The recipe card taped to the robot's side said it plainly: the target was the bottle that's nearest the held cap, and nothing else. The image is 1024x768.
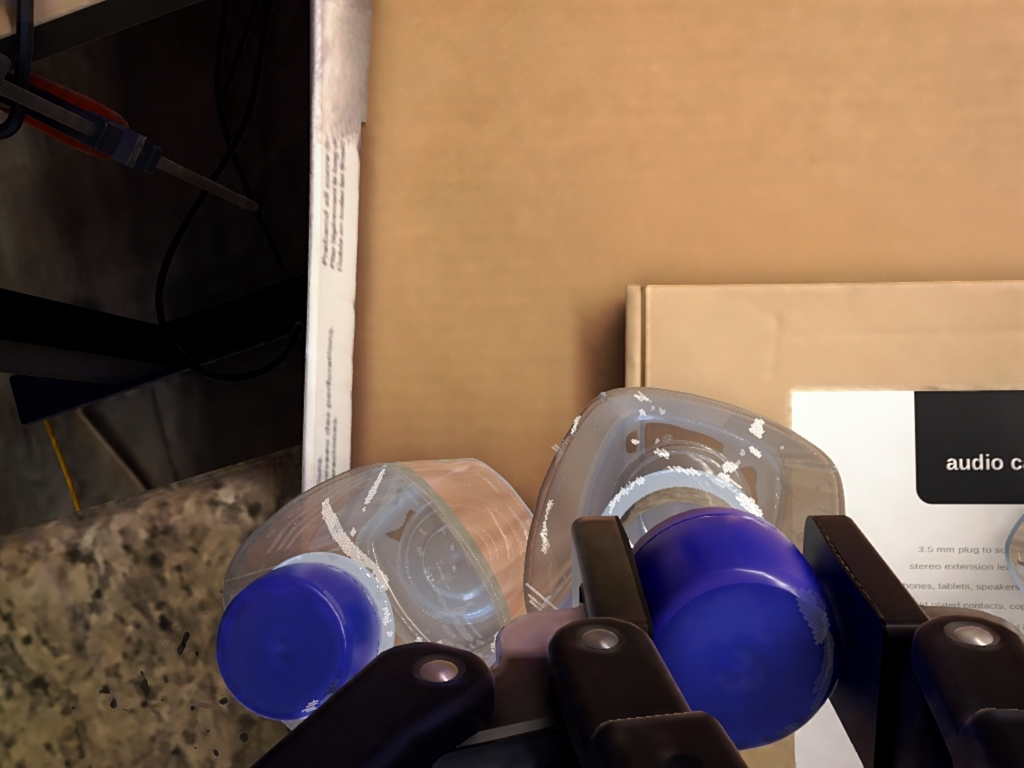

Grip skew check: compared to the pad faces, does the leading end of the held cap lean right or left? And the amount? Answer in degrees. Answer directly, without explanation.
Left, 1.8°

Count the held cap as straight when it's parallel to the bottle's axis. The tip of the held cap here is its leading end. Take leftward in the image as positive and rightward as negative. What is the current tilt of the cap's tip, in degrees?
10.0°

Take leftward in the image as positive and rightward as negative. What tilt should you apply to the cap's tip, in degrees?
-10.0°

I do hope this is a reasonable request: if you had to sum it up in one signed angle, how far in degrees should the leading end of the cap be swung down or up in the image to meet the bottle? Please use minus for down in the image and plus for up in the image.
-18.8°

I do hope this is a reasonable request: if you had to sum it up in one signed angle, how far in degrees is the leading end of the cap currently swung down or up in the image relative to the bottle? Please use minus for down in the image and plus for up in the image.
+18.8°

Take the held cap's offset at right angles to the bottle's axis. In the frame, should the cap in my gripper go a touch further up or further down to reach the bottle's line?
up

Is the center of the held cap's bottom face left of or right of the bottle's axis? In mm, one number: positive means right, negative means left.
3.9

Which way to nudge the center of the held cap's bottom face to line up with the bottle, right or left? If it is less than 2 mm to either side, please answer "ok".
Left

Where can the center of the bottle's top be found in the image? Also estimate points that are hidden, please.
(681, 571)

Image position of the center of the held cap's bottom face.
(708, 593)

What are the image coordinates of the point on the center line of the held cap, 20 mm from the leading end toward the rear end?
(738, 659)

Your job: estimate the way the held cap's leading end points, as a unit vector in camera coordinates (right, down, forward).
[-0.03, -0.26, 0.96]

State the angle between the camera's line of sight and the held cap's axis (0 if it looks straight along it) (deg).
28.7°

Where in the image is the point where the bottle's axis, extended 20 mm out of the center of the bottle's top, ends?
(682, 586)

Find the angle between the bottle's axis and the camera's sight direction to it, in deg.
6.2°

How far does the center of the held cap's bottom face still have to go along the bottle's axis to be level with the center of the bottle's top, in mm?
Unclear when looking along the axis: probably 9 to 28 mm. A look from the side would help.

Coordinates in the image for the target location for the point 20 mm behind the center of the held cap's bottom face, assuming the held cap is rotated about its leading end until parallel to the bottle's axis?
(712, 612)

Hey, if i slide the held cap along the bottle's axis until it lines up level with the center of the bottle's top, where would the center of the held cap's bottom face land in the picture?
(706, 584)

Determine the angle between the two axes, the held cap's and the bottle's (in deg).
21.5°
